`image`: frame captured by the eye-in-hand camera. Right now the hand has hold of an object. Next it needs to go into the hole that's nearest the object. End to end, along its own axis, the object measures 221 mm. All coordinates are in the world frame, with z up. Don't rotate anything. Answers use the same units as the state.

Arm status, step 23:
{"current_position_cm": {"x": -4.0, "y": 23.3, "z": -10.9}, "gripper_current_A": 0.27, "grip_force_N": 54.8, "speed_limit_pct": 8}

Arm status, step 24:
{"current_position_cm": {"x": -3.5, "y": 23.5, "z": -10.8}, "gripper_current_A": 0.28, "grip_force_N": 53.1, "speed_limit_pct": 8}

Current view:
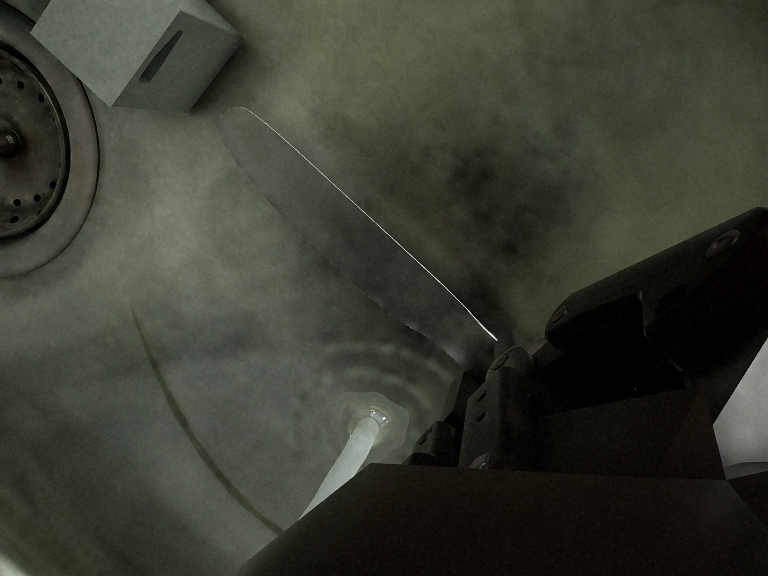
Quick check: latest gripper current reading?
0.28 A
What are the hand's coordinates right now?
{"x": -3.5, "y": 23.5, "z": -10.8}
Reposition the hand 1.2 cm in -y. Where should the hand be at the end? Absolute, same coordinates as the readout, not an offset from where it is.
{"x": -3.5, "y": 22.3, "z": -10.8}
